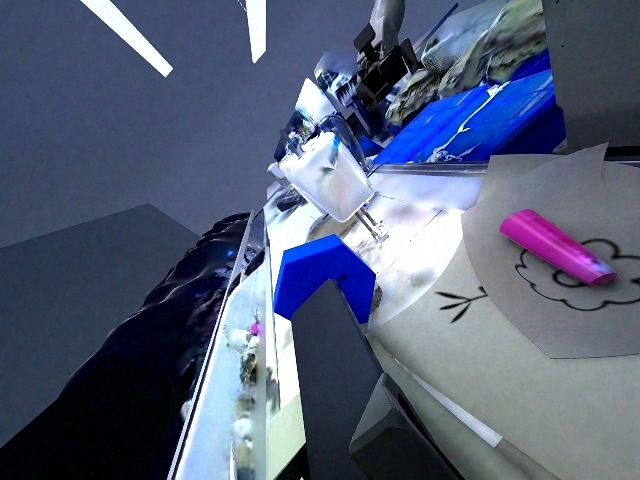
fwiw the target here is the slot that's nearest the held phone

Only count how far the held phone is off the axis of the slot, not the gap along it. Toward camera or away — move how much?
18.8 mm away from the camera.

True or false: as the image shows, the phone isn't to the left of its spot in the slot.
False

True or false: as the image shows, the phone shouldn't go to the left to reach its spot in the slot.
True

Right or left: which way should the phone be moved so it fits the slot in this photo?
right
